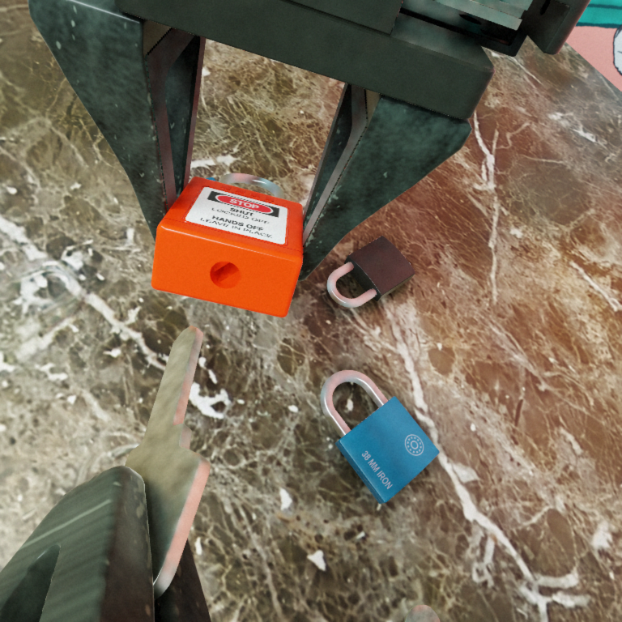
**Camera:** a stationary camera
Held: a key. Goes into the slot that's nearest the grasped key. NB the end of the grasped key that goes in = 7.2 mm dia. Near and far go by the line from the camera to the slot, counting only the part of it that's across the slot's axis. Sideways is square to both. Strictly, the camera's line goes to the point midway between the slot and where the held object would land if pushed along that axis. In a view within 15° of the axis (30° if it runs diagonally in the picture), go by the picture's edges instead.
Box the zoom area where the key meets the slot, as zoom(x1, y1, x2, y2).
zoom(120, 210, 380, 470)
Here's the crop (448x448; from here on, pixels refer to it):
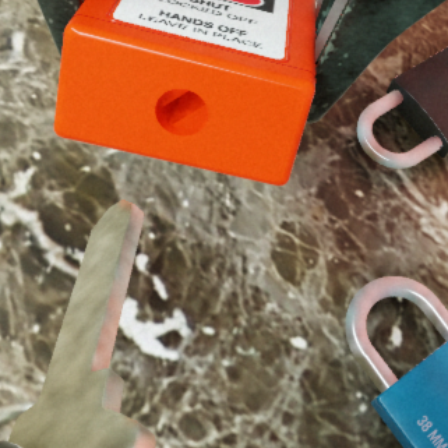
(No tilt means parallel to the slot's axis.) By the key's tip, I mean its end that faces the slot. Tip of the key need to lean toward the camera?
No
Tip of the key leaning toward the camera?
Yes
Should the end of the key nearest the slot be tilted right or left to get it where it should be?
right
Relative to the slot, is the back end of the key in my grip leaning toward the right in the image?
Yes
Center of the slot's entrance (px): (181, 112)
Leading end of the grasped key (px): (121, 208)
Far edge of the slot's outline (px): (174, 134)
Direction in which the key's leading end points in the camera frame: [-0.04, -0.59, 0.81]
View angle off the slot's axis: 28.8°
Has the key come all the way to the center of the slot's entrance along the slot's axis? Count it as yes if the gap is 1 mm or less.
No
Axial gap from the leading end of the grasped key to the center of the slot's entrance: 28.3 mm
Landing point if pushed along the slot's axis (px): (158, 106)
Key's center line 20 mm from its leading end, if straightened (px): (83, 314)
